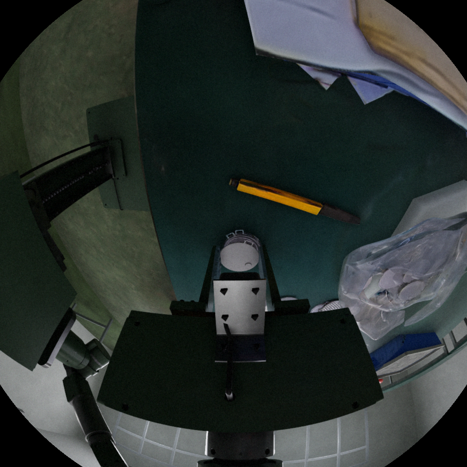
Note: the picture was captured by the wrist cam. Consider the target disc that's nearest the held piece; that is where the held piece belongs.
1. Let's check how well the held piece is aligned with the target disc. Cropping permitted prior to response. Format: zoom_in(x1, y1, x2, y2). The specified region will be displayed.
zoom_in(200, 200, 300, 300)
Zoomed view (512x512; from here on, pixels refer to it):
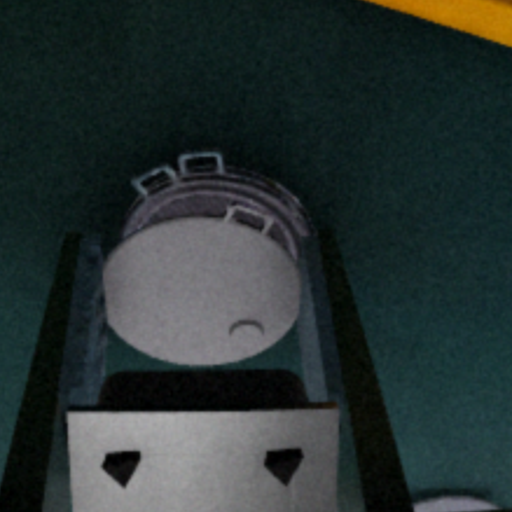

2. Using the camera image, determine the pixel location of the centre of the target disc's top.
(209, 249)

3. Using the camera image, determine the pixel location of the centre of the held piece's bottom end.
(205, 284)

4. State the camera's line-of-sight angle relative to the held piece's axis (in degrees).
43

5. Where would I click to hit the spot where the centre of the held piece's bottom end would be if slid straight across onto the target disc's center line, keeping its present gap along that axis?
(204, 284)

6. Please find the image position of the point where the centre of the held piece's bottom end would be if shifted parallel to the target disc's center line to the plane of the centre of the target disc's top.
(210, 249)
